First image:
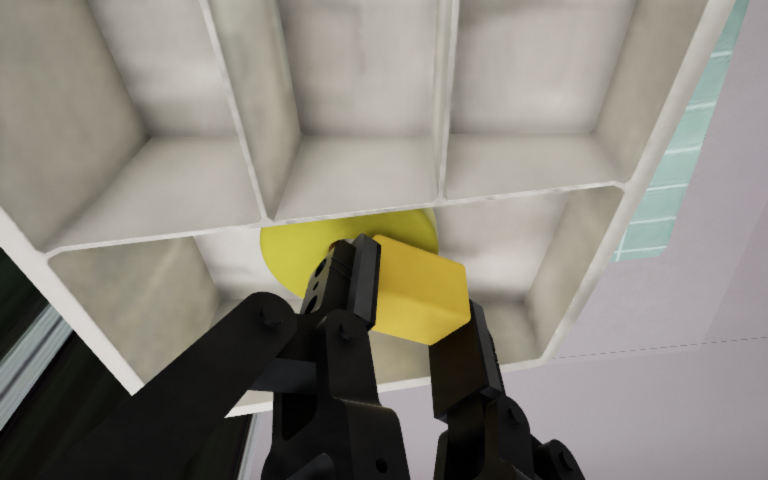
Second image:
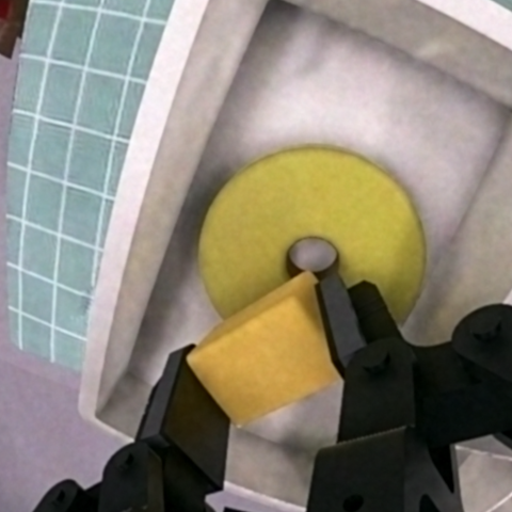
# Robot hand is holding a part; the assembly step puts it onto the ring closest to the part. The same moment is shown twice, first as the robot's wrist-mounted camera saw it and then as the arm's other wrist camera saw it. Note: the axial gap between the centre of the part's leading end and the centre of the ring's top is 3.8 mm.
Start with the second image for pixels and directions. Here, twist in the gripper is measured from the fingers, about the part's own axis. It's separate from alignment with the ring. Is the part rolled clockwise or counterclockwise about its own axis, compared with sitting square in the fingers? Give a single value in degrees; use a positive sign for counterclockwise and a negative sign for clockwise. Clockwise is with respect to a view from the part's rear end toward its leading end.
7
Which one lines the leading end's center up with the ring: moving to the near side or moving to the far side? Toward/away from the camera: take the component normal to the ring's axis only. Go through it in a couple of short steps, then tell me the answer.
The second image: leading end at [283, 332], ring at [312, 266]
The first image: leading end at [405, 265], ring at [348, 258]
Let g be the gap along the axis, d the offset away from the second image's camera, and s the offset to the right in the second image
s ≈ -6.3 mm
In the second image it looks 19.2 mm out along the axis: 0.36 g + 0.93 d + 0.06 s = 19.2
In the first image it looks -0.1 mm out along the axis: 0.71 g - 0.34 d - 0.62 s = -0.1
Solving: g = 3.7 mm, d = 19.6 mm
So: Near side
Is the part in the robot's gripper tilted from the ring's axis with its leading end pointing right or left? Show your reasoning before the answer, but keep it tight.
Leading end at [283, 332]
20 mm back along its center line: [264, 365]
If it were straight, that would be at [277, 371]
The difference has a component of 13.4 px left
At about 4.08 px/mm, that's 13.4 / 4.08 = 3.3 mm
Its rear end leans asin(3.3 / 20) = 9° that way, so its leading end points right
So: Right
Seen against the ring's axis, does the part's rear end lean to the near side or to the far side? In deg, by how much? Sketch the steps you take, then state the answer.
Leading end at [283, 332]
20 mm back along its center line: [264, 365]
If it were straight, that would be at [277, 371]
The difference has a component of 3.7 px to the near side
At about 3.29 px/mm, that's 3.7 / 3.29 = 1.1 mm
Its rear end leans asin(1.1 / 20) = 3° that way, so its leading end points to the far side
So: Near side, 3°
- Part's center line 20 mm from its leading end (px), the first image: [405, 315]
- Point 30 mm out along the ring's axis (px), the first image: [339, 325]
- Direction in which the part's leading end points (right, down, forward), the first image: [0.03, -0.79, 0.62]
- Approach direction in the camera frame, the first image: [0.03, -0.67, 0.74]
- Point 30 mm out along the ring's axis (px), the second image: [310, 316]
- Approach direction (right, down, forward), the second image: [0.04, -0.18, 0.98]
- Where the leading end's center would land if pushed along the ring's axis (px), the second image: [284, 326]
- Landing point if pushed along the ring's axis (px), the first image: [405, 257]
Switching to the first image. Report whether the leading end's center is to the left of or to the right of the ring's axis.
Right
